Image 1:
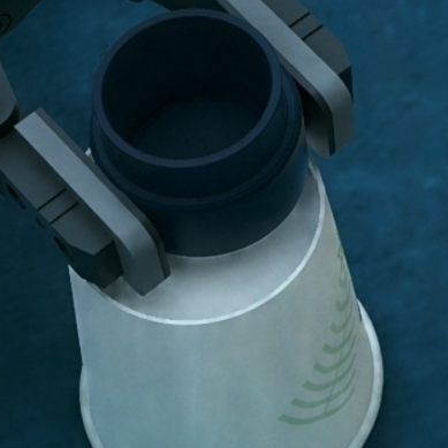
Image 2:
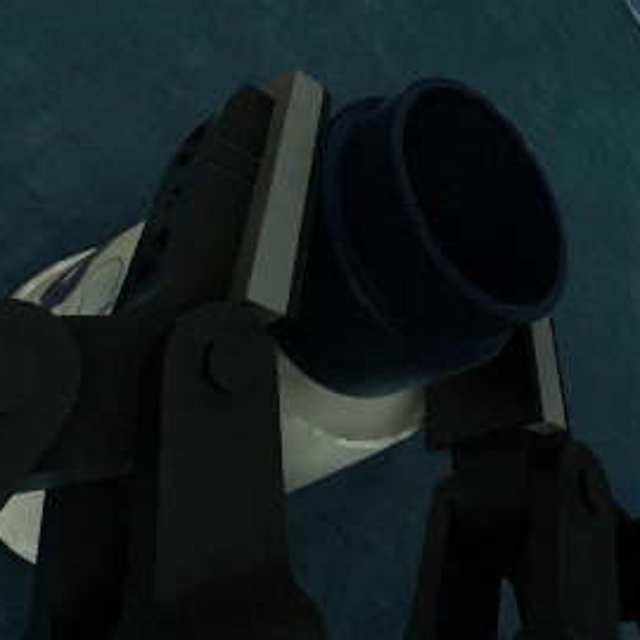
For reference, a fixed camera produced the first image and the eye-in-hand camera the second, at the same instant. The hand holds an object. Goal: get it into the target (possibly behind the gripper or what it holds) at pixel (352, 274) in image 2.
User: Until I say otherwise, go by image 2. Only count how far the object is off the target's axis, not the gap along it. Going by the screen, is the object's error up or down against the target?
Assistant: The error is up on the screen.

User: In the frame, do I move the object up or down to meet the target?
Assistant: down

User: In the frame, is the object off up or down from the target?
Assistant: up

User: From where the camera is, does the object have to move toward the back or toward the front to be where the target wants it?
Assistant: back
